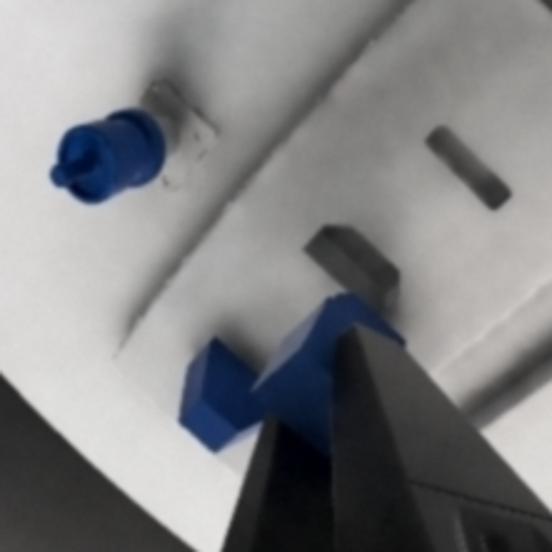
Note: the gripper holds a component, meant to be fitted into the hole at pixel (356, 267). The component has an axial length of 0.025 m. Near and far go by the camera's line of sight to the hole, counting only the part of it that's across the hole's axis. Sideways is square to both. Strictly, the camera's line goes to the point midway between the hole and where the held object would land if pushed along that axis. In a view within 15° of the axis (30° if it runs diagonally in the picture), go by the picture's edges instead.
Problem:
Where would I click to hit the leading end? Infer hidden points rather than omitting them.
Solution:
(365, 330)
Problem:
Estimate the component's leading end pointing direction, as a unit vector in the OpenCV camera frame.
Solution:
[0.17, -0.41, 0.90]
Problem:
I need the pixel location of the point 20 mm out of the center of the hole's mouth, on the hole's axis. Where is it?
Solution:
(325, 318)
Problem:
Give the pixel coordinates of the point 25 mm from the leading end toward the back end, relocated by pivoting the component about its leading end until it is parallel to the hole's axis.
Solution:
(327, 413)
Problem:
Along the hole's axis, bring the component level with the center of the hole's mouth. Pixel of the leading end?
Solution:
(371, 318)
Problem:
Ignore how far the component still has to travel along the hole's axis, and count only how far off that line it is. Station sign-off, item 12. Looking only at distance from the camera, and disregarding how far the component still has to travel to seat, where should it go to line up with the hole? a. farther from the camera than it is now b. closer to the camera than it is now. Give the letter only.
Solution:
b
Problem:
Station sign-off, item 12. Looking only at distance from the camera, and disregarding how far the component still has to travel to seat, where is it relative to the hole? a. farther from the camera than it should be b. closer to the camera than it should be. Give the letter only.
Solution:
a
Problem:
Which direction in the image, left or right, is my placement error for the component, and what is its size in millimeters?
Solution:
Right, 6.6 mm
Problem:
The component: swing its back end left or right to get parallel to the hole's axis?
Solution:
Left
